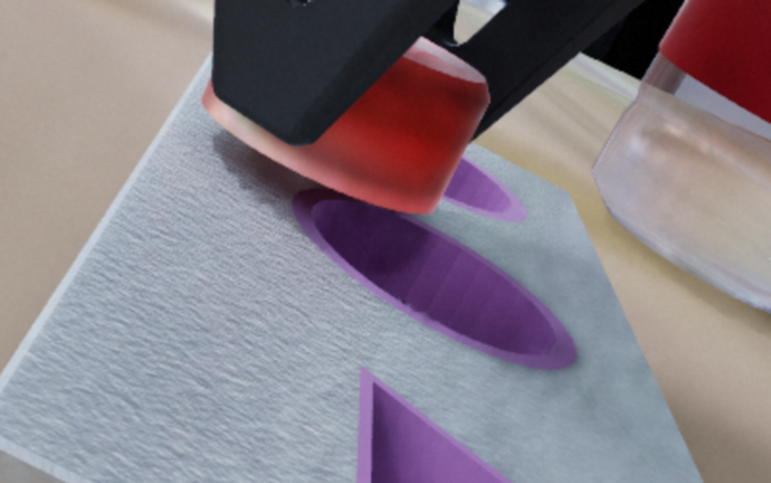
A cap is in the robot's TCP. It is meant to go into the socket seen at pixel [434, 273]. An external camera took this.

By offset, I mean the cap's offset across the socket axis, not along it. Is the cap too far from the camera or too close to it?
Too far from the camera, by 6.4 mm.
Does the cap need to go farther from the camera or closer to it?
Closer to the camera, by 6.4 mm.
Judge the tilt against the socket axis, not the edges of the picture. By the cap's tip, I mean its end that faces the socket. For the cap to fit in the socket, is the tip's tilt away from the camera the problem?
No
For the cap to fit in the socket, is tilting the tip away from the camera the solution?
Yes
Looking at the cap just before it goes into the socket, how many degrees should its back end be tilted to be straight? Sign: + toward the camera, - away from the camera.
+2°
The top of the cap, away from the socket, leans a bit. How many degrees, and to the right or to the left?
3° to the left
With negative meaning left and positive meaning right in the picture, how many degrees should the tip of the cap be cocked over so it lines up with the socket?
-3°
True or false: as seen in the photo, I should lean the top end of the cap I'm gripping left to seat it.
False
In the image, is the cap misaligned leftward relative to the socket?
Yes
